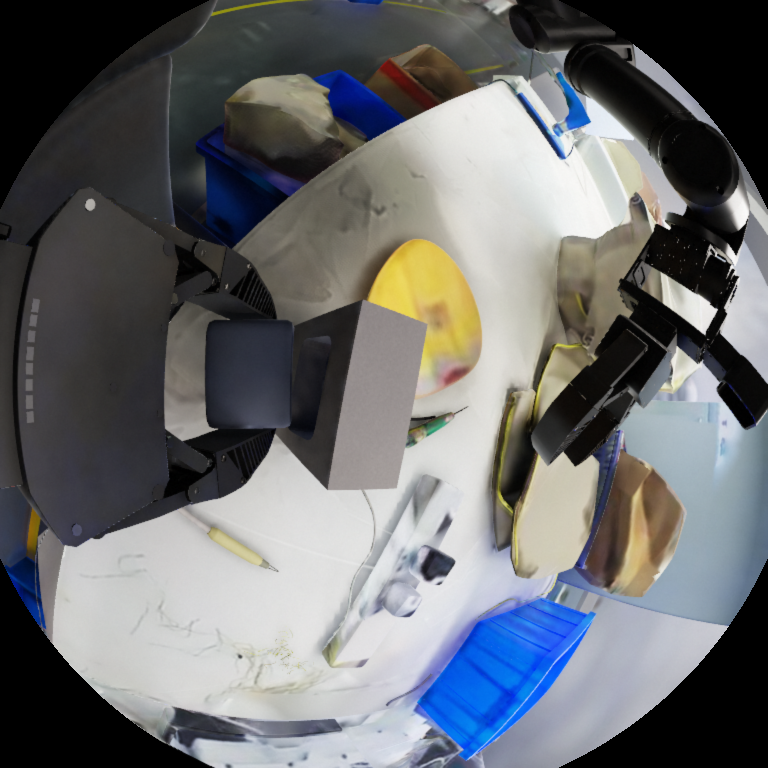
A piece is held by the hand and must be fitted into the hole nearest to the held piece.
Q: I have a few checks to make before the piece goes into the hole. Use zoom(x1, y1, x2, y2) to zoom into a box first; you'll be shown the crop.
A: zoom(160, 220, 420, 480)
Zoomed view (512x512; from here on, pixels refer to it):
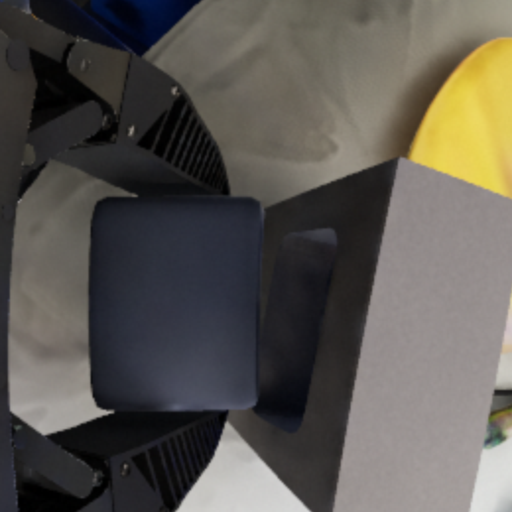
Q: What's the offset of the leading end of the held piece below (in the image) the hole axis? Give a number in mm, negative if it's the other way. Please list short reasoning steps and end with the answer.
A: Leading end at (256, 304), hole at (287, 327)
Gap along the axis ≈ 11.8 mm
Pushed straight in, it lands at (291, 310)
Its miss has a component of 17.3 px up in the image
Scale that way ≈ 3.12 px/mm
Offset = 17.3 / 3.12 = 5.5 mm
Answer: -5.5
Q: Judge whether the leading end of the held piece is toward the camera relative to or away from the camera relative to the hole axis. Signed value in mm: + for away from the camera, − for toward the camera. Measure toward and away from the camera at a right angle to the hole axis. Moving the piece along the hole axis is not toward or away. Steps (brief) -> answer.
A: Leading end at (256, 304), hole at (287, 327)
Gap along the axis ≈ 11.8 mm
Pushed straight in, it lands at (291, 310)
Its miss has a component of 0.2 px toward the camera
Scale that way ≈ 0.97 px/mm
Offset = 0.2 / 0.97 = 0.2 mm
Answer: -0.2
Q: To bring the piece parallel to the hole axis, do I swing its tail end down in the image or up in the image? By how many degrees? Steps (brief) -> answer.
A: Leading end at (256, 304)
30 mm back along its center line: (162, 302)
If it were straight, that would be at (163, 285)
The difference has a component of 16.4 px down in the image
At about 3.31 px/mm, that's 16.4 / 3.31 = 5.0 mm
Its tail end leans asin(5.0 / 30) = 10° that way, so its leading end points up in the image
Answer: Up, 10°
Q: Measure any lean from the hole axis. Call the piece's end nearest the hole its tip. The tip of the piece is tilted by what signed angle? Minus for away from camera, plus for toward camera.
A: +12°
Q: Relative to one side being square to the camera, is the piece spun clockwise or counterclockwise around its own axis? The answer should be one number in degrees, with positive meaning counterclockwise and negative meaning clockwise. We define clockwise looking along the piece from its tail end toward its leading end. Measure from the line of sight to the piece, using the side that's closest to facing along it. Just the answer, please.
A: -3
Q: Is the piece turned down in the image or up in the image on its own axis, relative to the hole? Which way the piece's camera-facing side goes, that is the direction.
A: Down
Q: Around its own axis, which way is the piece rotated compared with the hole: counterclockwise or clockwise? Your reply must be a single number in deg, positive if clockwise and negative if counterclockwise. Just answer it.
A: 2
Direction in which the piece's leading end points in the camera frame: [0.93, 0.01, 0.36]
